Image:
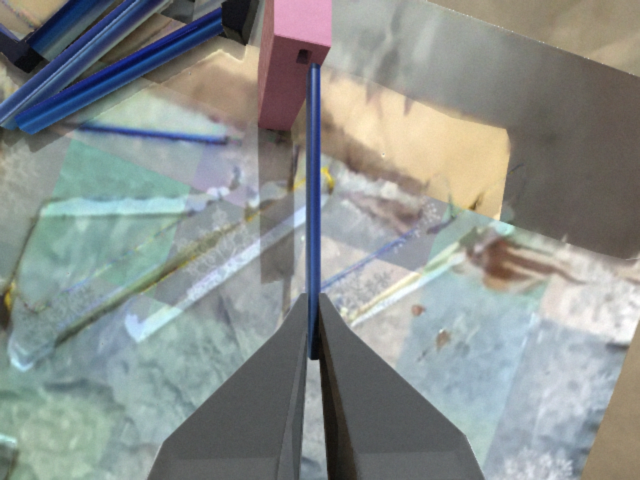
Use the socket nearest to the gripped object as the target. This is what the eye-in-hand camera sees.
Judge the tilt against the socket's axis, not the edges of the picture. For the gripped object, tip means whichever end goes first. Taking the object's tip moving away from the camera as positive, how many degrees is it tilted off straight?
6°
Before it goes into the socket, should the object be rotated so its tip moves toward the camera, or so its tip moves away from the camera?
It should be rotated so its tip moves toward the camera.
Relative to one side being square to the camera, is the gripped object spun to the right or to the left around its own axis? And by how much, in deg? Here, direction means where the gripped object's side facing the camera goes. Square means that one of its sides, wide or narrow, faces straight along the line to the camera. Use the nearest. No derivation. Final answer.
18 deg right
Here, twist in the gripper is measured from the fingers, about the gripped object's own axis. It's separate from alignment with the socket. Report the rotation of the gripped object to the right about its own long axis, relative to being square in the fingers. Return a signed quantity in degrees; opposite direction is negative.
18
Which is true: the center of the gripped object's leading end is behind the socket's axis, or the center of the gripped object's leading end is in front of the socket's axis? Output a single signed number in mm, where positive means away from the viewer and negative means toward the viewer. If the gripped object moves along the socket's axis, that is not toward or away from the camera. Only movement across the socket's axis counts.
2
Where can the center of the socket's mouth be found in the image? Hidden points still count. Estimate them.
(304, 57)
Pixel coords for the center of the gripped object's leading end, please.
(313, 69)
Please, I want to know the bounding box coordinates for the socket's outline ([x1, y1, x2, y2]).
[295, 48, 313, 65]
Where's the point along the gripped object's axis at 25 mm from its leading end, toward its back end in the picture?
(313, 122)
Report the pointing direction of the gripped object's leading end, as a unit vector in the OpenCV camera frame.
[0.00, -1.00, 0.08]
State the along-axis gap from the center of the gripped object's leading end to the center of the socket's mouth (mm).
4
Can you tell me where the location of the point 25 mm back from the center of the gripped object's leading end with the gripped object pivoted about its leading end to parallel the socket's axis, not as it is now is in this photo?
(313, 124)
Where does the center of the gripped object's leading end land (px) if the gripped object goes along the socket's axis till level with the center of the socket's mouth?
(313, 59)
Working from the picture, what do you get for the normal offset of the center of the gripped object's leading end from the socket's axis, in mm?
5
